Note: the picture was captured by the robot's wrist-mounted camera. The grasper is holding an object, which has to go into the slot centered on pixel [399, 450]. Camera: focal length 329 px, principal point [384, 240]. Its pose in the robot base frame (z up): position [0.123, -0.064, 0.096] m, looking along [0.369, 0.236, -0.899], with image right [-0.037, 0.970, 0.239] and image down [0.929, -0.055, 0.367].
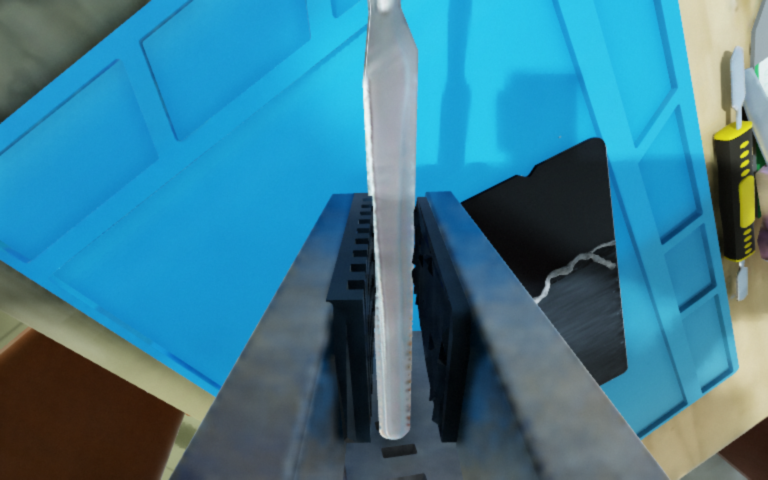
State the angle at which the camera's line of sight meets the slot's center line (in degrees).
38°
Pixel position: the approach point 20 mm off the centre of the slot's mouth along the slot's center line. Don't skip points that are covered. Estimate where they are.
[409, 403]
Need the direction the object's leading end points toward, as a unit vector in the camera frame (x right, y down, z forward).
[0.02, 0.90, 0.44]
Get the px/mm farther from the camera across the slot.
2.9
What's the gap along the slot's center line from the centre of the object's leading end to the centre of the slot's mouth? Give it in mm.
1.7 mm
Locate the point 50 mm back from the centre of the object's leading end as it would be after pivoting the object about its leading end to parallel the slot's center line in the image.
[419, 305]
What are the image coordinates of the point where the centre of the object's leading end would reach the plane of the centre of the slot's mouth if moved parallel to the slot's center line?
[392, 441]
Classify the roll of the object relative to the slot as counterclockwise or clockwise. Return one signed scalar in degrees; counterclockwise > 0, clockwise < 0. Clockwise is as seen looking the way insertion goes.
-11
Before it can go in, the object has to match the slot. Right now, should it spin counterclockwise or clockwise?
counterclockwise
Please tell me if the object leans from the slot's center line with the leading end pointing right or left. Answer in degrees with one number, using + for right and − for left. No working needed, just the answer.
7
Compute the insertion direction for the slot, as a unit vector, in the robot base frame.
[0.99, -0.10, 0.00]
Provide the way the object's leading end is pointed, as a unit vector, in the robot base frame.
[1.00, 0.07, -0.06]
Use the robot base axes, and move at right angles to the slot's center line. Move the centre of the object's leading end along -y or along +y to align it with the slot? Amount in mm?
+y, 1.2 mm
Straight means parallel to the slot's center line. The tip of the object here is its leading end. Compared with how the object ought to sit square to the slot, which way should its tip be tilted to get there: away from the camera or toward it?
Toward it
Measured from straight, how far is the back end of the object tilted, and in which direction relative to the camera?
8°, toward the camera
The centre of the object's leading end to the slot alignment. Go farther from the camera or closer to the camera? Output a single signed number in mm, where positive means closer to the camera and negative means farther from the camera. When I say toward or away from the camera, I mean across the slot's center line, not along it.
2.6
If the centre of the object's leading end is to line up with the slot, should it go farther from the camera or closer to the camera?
closer
